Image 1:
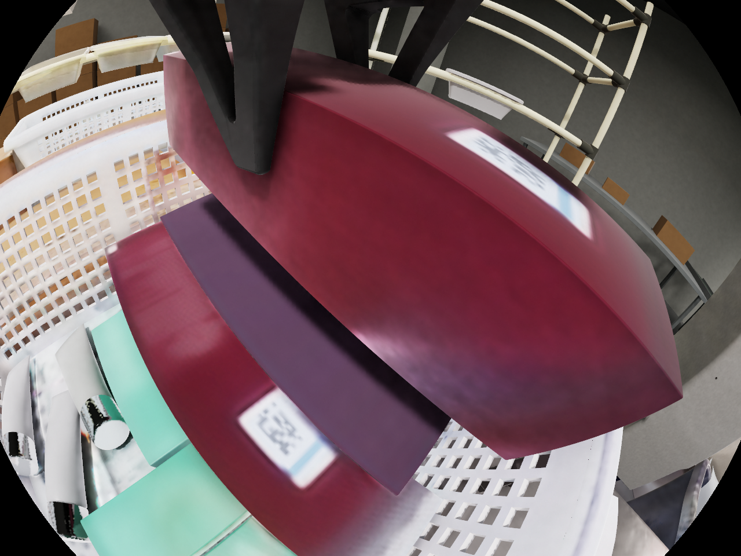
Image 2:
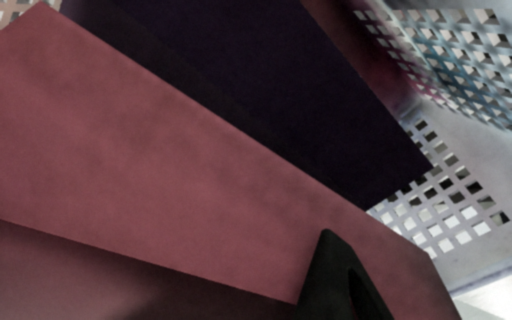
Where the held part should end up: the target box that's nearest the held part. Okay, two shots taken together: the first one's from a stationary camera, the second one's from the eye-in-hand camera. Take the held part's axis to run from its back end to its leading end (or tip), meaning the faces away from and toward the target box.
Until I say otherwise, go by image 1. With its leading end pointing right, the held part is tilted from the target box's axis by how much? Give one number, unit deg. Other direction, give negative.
0.4
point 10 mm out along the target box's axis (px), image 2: x=236, y=166

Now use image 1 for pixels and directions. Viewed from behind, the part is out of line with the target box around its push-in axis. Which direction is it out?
Counterclockwise

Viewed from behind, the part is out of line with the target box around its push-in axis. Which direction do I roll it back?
Clockwise
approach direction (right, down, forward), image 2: [-0.07, -0.63, 0.78]
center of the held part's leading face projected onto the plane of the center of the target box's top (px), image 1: x=304, y=290
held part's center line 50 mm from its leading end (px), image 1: x=338, y=90
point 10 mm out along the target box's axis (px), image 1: x=266, y=275
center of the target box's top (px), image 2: x=236, y=155

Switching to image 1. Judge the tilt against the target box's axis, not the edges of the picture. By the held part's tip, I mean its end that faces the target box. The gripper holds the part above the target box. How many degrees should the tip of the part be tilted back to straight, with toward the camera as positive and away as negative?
+6.4°
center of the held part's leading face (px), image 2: x=278, y=211
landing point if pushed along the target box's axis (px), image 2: x=268, y=150
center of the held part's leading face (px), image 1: x=314, y=212
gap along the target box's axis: 47.8 mm
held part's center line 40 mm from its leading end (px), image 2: x=291, y=299

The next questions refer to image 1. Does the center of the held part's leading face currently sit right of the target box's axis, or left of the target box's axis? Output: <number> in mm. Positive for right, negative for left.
19.4

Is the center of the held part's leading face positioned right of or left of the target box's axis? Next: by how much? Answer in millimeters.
right, 19.4 mm
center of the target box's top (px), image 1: x=266, y=289
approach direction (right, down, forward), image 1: [-0.24, 0.69, 0.68]

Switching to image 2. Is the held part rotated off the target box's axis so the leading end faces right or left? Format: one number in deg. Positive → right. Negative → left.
0.0
